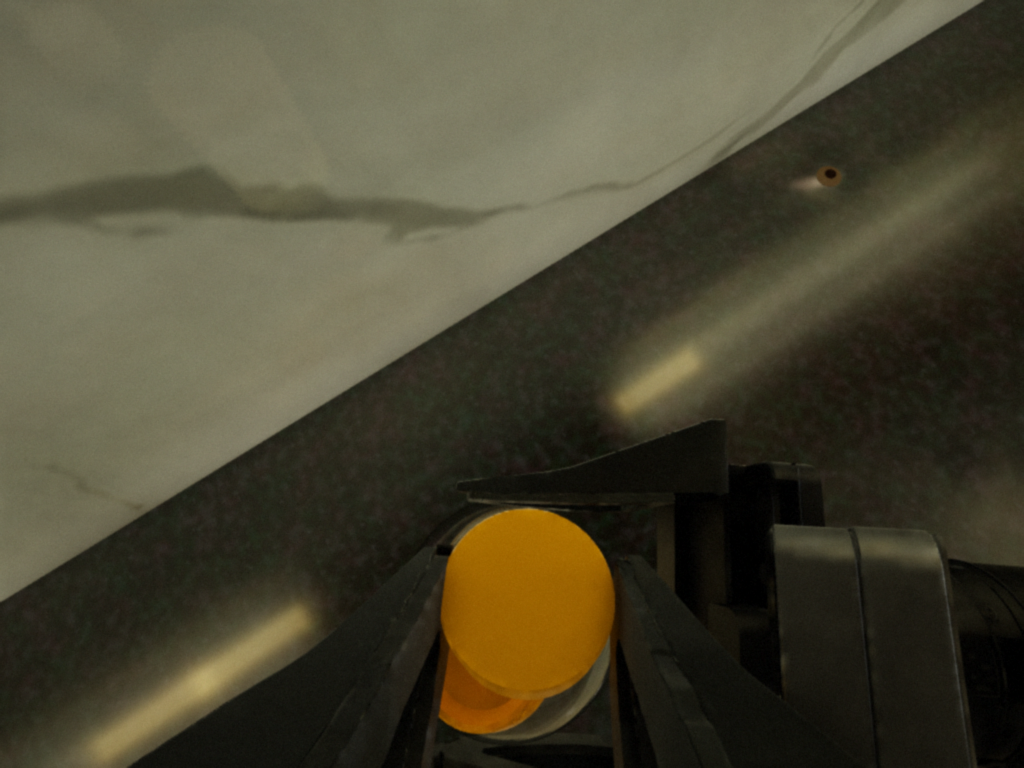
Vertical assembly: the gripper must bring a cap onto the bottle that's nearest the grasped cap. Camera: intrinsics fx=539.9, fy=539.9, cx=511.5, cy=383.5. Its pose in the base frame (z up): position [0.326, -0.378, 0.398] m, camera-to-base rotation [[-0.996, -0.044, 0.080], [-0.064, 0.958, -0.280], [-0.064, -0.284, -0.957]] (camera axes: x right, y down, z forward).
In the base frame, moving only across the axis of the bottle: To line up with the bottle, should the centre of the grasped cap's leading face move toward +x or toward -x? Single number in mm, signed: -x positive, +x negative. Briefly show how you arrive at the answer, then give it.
Move to the right ≈ -10.3 mm, along [-1.00, -0.06, 0.00]
Move toward the bottom of the picture ≈ 12.2 mm, along [-0.06, 1.00, 0.00]
x: -10.3 × -1.0 + 12.2 × -0.06 = 9.6 mm
=> -9.6

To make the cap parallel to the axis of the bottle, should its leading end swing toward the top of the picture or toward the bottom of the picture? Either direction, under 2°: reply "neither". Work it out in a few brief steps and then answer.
Leading end at x=526, y=607
10 mm back along its center line: x=526, y=595
If it were straight, that would be at x=524, y=614
The difference has a component of 18.3 px toward the top of the picture
At about 6.55 px/mm, that's 18.3 / 6.55 = 2.8 mm
Its tail end leans asin(2.8 / 10) = 16° that way, so its leading end points toward the bottom of the picture
=> Up

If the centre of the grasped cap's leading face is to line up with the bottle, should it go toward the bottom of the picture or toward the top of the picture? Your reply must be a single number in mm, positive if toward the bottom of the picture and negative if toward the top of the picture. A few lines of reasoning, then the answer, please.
Leading end at x=526, y=607, bottle at x=478, y=664
Gap along the axis ≈ 14.5 mm
Pushed straight on, it lands at x=529, y=599
Its miss has a component of 65.4 px toward the top of the picture
Scale that way ≈ 5.34 px/mm
Offset = 65.4 / 5.34 = 12.2 mm
=> 12.2

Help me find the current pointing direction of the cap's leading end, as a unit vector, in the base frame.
[0.01, 0.28, -0.96]

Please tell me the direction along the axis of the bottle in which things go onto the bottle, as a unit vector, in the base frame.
[0.00, 0.00, -1.00]

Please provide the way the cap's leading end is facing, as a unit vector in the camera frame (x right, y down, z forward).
[0.03, 0.54, 0.84]

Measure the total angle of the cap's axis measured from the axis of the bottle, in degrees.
16
